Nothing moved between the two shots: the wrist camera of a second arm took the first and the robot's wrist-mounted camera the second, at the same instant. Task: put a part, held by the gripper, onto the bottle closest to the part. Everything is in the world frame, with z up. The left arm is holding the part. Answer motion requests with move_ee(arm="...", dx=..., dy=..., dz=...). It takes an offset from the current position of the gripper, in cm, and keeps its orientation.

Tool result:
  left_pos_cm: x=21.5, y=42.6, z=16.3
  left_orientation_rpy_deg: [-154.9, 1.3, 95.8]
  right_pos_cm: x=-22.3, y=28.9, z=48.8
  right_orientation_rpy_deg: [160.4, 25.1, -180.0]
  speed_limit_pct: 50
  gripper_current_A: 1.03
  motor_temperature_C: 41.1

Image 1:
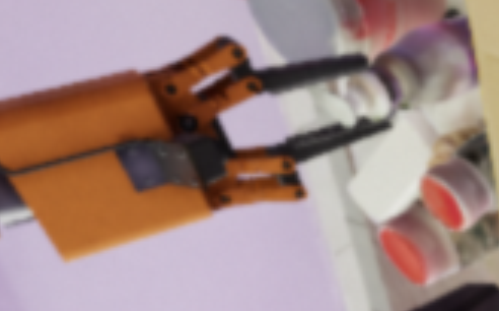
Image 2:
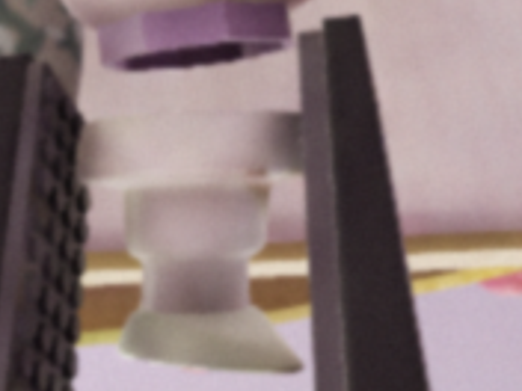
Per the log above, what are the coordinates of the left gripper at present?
x=21.5, y=42.6, z=16.3
